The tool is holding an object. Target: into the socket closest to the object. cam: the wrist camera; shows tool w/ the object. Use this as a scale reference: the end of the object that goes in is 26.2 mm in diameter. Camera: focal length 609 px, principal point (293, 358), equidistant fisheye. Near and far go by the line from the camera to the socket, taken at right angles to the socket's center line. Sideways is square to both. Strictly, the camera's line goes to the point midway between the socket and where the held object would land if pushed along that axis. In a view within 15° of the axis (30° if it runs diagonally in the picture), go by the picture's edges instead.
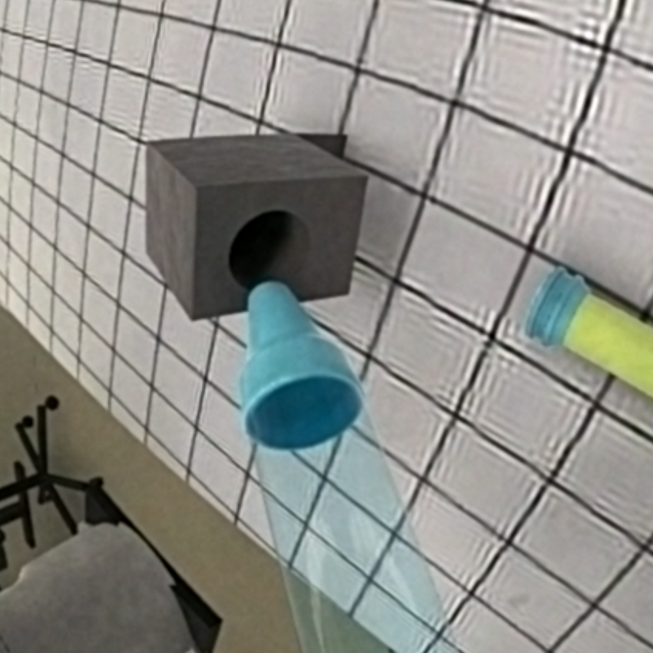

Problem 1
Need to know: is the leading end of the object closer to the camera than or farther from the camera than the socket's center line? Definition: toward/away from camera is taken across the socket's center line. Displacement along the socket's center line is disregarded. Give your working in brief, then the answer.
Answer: Leading end at (268, 295), socket at (270, 252)
Gap along the axis ≈ 8.6 mm
Pushed straight in, it lands at (257, 283)
Its miss has a component of 12.9 px farther from the camera
Scale that way ≈ 2.61 px/mm
Offset = 12.9 / 2.61 = 4.9 mm
=> Farther
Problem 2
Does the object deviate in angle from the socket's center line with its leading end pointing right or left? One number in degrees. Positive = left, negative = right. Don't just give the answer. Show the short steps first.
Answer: Leading end at (268, 295)
50 mm back along its center line: (309, 429)
If it were straight, that would be at (358, 393)
The difference has a component of 59.8 px left
At about 4.13 px/mm, that's 59.8 / 4.13 = 14.5 mm
Its rear end leans asin(14.5 / 50) = 17° that way, so its leading end points right
=> -17
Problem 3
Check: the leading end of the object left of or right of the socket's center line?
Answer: Left
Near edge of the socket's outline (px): (244, 224)
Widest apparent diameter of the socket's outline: 90 px
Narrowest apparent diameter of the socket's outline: 72 px
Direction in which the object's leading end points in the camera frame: [-0.23, -0.72, 0.66]
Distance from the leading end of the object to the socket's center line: 10.7 mm
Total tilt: 17°
